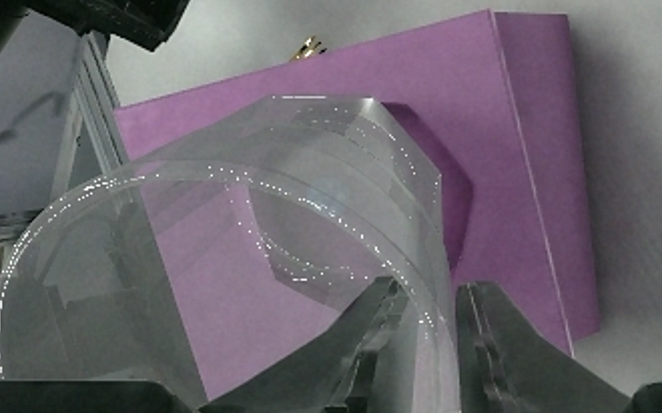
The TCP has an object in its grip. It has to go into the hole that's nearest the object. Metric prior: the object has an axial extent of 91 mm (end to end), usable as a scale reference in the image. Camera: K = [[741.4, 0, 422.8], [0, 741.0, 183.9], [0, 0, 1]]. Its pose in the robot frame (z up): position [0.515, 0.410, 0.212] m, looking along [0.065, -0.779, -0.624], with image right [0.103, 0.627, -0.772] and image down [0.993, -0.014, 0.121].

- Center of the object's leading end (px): (329, 195)
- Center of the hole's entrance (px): (360, 210)
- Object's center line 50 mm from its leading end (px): (282, 278)
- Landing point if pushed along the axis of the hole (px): (335, 189)
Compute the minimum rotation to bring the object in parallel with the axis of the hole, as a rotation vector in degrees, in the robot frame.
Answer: [0, -7, 7]
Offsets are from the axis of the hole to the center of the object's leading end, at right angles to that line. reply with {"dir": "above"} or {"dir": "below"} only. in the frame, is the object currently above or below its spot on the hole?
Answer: {"dir": "above"}
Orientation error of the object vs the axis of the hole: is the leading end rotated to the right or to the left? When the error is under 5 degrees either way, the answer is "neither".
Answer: neither
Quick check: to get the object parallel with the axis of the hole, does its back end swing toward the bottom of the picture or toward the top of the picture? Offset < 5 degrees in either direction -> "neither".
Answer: Up
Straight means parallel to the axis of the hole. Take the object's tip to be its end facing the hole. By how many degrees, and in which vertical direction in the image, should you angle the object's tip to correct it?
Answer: 10° down
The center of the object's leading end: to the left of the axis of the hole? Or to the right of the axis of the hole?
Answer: Left
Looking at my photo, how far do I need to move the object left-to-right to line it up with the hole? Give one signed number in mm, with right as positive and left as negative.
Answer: +7.4 mm
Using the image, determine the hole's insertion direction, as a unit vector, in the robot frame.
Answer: [-0.12, -0.68, -0.73]
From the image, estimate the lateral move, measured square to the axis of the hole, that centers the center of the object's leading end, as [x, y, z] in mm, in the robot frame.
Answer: [7.1, 4.2, -5.1]
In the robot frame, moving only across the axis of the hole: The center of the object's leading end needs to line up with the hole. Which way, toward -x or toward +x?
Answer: +x
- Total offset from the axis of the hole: 9.7 mm
